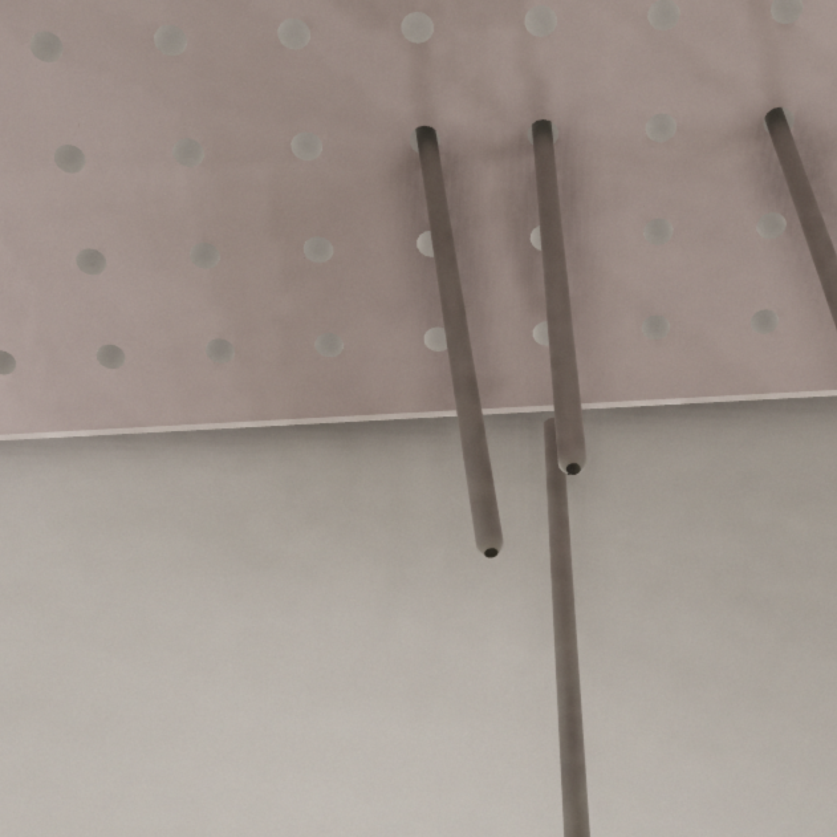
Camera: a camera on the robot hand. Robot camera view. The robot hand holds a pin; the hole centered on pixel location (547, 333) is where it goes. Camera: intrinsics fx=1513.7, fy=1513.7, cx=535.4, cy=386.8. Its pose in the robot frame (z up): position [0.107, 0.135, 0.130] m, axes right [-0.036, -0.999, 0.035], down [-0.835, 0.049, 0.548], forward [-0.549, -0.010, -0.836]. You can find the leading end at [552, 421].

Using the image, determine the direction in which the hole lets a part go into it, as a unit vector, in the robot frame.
[0.00, 0.00, -1.00]
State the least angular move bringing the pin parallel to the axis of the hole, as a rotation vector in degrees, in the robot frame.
[1, 3, 0]
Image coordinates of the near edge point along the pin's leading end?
[552, 413]
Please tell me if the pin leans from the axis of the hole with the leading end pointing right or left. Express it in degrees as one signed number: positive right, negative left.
0.7
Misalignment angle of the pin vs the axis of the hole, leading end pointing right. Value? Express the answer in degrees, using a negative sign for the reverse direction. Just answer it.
0.7
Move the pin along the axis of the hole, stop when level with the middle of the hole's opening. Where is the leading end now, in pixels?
[548, 367]
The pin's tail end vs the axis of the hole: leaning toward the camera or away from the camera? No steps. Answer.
away
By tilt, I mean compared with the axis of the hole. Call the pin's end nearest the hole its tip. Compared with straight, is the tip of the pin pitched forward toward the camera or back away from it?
The tip is pitched forward toward the camera.
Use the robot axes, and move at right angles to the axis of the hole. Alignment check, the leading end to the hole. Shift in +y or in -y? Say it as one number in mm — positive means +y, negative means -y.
0.0
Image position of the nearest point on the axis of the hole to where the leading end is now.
[551, 385]
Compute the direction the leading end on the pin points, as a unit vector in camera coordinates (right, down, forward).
[-0.03, -0.59, 0.81]
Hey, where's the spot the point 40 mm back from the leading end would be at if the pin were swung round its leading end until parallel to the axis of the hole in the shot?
[580, 768]
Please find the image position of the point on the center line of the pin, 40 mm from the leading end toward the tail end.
[574, 790]
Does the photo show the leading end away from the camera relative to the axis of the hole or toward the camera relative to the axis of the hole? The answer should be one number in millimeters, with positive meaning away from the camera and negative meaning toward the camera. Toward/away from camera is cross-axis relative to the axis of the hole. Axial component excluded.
3.7
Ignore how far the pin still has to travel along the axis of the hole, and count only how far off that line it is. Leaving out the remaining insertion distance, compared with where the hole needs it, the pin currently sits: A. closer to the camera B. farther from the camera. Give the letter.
B
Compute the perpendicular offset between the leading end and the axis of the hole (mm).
3.7 mm
